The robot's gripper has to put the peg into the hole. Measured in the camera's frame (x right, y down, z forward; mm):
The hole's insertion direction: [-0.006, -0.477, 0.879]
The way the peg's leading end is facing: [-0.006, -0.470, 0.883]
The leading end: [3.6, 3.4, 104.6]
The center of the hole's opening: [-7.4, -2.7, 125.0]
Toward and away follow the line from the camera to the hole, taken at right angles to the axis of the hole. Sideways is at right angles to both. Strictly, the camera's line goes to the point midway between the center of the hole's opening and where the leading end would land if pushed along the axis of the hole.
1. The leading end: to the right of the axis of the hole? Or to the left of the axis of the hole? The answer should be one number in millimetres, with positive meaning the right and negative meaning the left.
11

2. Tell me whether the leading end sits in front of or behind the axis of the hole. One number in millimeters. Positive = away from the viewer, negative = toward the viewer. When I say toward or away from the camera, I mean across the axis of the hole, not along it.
-5

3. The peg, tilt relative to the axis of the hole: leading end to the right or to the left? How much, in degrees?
0°

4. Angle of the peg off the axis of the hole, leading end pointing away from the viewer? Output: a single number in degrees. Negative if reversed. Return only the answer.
0
